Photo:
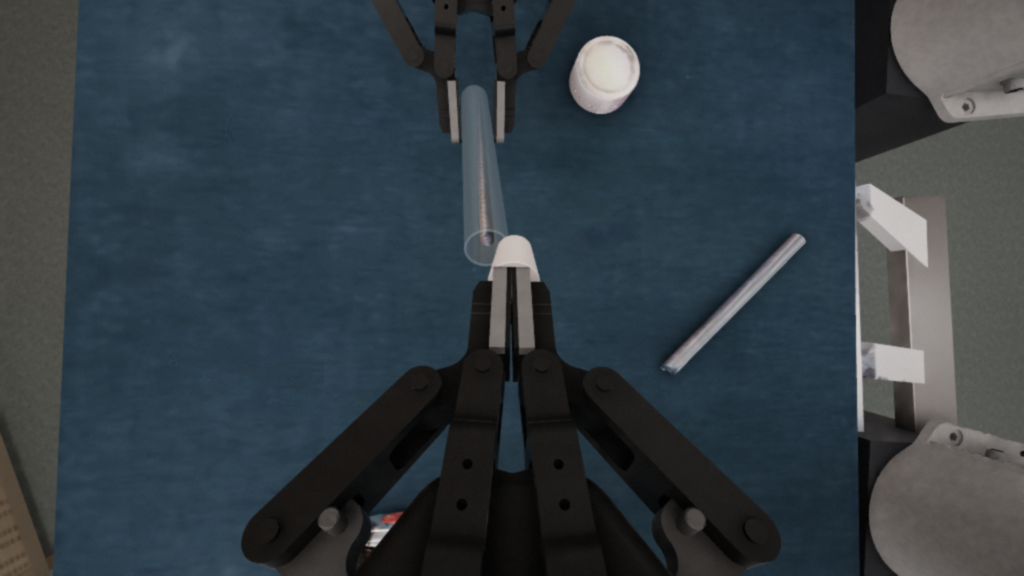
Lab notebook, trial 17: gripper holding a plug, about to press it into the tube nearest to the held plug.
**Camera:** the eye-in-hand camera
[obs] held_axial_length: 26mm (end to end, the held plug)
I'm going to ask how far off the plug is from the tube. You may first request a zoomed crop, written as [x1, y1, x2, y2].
[440, 150, 580, 290]
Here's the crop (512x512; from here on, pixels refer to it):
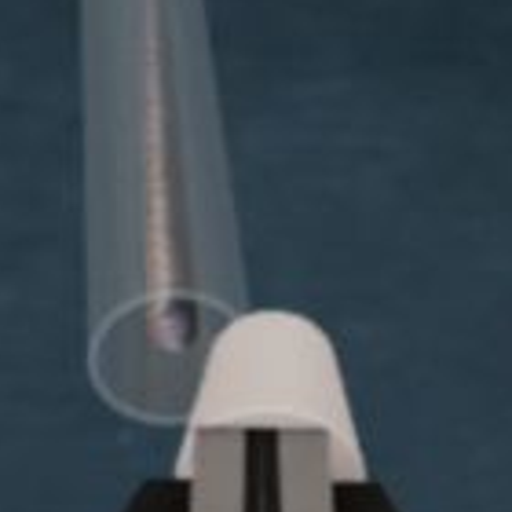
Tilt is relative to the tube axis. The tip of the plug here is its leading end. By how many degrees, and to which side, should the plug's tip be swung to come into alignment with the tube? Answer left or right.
6 degrees, left
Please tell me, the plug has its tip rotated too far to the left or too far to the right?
Too far to the right.
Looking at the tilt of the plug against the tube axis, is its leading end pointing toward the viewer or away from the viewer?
away
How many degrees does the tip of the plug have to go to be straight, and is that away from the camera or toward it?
6°, toward the camera
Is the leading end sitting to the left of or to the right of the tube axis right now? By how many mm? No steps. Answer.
right, 12.1 mm
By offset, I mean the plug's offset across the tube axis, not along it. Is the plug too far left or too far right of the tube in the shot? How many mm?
Right, 12.1 mm
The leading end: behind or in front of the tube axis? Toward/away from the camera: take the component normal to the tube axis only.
in front
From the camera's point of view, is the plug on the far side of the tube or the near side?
The near side
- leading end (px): (272, 362)
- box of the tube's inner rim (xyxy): [98, 300, 246, 420]
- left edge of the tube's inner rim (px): (98, 372)
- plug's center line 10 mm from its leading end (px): (271, 408)
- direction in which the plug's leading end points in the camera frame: [0.01, -0.61, 0.79]
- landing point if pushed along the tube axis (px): (267, 336)
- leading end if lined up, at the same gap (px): (175, 389)
